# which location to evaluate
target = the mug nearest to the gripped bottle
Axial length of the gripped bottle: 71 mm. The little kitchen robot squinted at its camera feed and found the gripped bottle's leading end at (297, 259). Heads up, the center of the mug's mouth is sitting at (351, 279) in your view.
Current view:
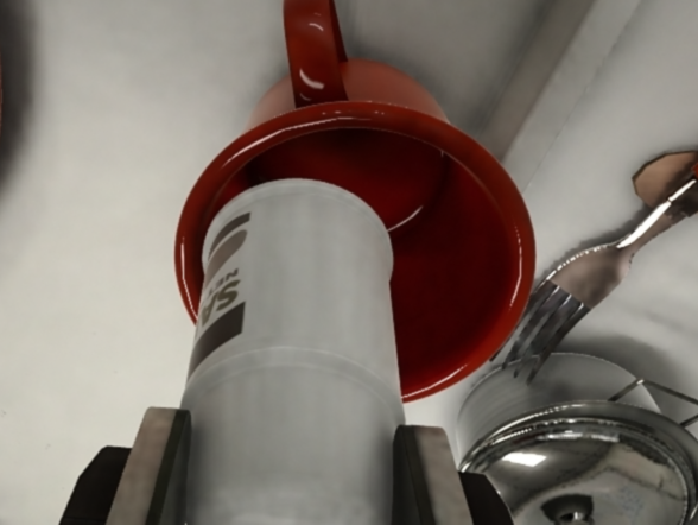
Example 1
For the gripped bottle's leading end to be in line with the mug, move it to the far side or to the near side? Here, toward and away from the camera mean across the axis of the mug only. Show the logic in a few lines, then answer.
Leading end at (297, 259), mug at (351, 279)
Gap along the axis ≈ 5.0 mm
Pushed straight in, it lands at (299, 248)
Its miss has a component of 26.1 px to the near side
Scale that way ≈ 3.36 px/mm
Offset = 26.1 / 3.36 = 7.8 mm
Final answer: Far side
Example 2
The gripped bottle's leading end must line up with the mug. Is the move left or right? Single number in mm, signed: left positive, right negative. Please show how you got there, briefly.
Leading end at (297, 259), mug at (351, 279)
Gap along the axis ≈ 5.0 mm
Pushed straight in, it lands at (299, 248)
Its miss has a component of 54.1 px left
Scale that way ≈ 3.97 px/mm
Offset = 54.1 / 3.97 = 13.6 mm
Final answer: -13.6
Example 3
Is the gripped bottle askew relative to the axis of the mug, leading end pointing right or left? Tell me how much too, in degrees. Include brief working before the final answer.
Leading end at (297, 259)
50 mm back along its center line: (290, 440)
If it were straight, that would be at (271, 421)
The difference has a component of 19.8 px right
At about 5.99 px/mm, that's 19.8 / 5.99 = 3.3 mm
Its back end leans asin(3.3 / 50) = 4° that way, so its leading end points left
Final answer: Left, 4°
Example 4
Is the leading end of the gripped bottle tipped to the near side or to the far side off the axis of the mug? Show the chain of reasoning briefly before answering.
Leading end at (297, 259)
50 mm back along its center line: (290, 440)
If it were straight, that would be at (271, 421)
The difference has a component of 18.9 px to the far side
At about 4.36 px/mm, that's 18.9 / 4.36 = 4.3 mm
Its back end leans asin(4.3 / 50) = 5° that way, so its leading end points to the near side
Final answer: Near side
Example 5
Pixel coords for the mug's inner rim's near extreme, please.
(365, 128)
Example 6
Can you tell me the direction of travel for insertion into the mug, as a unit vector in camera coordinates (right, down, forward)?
[0.10, -0.42, 0.90]
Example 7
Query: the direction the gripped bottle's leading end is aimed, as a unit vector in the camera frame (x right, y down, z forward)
[0.04, -0.50, 0.87]
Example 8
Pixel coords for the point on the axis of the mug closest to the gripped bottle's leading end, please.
(351, 290)
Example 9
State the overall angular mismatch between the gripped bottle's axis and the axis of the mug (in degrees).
6°
